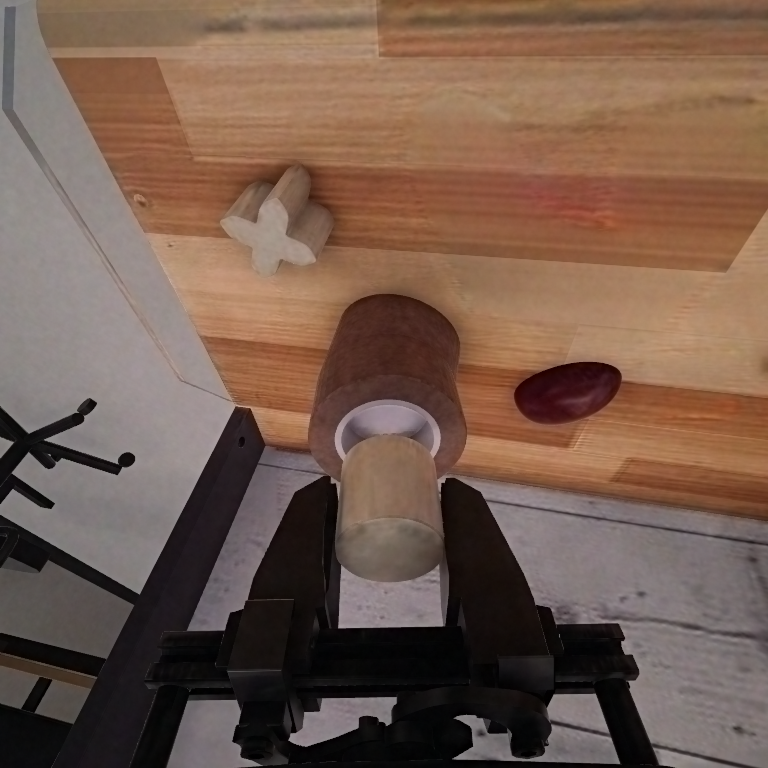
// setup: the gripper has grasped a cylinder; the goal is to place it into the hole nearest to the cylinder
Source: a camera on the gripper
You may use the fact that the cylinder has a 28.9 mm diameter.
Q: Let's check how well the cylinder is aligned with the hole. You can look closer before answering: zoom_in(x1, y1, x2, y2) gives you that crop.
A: zoom_in(230, 240, 590, 600)
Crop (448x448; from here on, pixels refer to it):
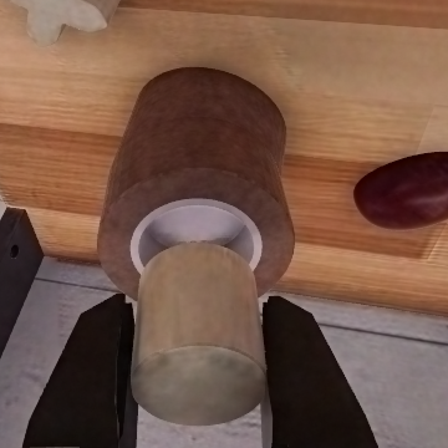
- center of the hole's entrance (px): x=196, y=250
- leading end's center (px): x=197, y=283
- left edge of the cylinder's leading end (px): x=139, y=285
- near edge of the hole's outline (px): x=194, y=205
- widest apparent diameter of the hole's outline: 116 px
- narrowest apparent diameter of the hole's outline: 86 px
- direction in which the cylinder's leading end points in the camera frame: [-0.01, -0.58, 0.82]
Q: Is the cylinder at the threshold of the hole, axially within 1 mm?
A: no
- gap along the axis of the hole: 23.9 mm
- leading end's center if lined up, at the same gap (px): x=198, y=313
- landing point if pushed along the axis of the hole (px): x=195, y=222
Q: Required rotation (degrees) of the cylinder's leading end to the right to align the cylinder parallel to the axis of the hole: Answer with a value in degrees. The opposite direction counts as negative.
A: -1
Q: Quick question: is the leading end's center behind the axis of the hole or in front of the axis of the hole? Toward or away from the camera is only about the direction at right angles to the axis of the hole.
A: in front
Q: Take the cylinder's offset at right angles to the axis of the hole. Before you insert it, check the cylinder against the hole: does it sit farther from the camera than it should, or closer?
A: Closer
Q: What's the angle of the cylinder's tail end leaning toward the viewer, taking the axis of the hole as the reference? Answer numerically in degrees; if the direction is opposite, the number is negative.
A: 0
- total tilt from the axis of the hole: 1 degree
